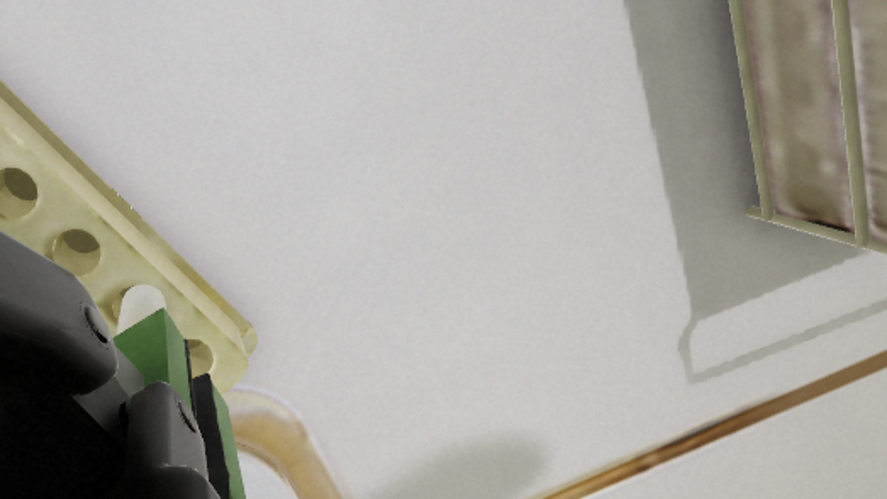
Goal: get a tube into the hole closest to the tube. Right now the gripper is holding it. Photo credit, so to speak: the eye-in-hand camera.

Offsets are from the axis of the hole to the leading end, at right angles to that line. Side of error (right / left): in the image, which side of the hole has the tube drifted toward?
Right
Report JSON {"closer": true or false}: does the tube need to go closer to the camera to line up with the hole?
{"closer": false}
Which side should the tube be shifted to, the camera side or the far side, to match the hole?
The far side, 1.6 mm.
